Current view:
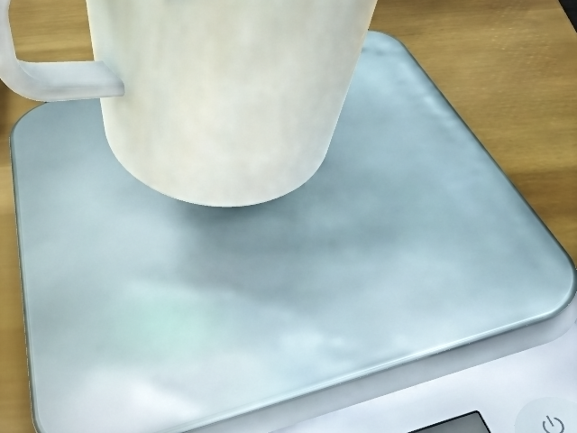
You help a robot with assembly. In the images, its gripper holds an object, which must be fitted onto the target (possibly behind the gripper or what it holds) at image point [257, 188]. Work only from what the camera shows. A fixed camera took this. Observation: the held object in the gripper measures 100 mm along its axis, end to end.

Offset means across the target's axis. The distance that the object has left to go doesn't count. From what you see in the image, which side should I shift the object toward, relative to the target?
The right
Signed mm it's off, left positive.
9 mm
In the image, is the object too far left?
Yes
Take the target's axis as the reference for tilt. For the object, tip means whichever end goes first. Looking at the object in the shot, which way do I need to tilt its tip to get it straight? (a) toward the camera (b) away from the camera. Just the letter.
a
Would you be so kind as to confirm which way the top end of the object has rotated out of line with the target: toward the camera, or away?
Toward
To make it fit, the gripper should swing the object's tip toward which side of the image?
Right
